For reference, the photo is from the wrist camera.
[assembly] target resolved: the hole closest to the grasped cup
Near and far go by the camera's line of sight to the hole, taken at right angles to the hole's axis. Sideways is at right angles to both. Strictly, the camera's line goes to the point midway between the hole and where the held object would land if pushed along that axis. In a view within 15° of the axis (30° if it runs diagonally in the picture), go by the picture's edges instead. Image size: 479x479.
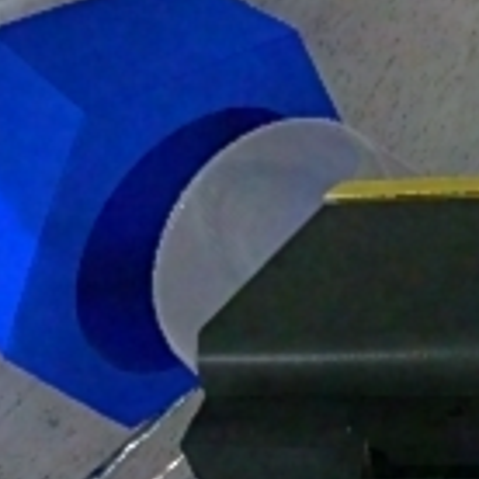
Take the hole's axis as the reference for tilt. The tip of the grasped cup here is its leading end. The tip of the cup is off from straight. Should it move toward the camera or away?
toward

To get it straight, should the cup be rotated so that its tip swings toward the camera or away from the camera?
Toward the camera

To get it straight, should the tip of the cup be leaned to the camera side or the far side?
Lean it 15° to the camera side.

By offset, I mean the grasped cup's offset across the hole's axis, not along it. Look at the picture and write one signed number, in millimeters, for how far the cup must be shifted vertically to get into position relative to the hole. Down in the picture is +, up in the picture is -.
+11 mm

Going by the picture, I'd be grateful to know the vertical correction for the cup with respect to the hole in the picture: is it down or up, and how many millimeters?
Down, 11 mm

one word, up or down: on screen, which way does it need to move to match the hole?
down

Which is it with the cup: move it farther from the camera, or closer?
Move it closer to the camera, 13 mm.

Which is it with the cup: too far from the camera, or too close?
Too far from the camera, 13 mm.

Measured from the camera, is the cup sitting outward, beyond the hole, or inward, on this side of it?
Outward
